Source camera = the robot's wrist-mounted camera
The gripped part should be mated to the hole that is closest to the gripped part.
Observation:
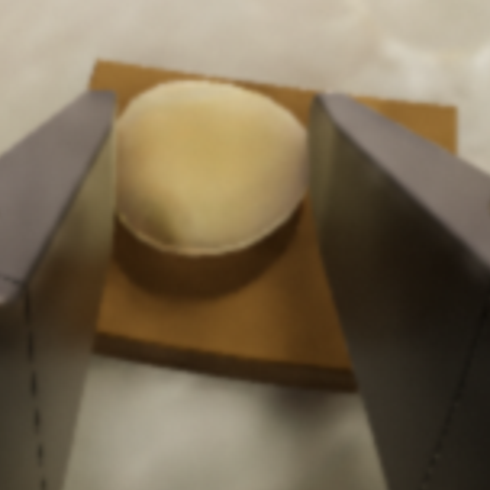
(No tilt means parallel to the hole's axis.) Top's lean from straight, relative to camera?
10° away from the camera.
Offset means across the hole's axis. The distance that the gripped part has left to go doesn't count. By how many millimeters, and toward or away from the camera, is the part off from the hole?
2.6 mm toward the camera.
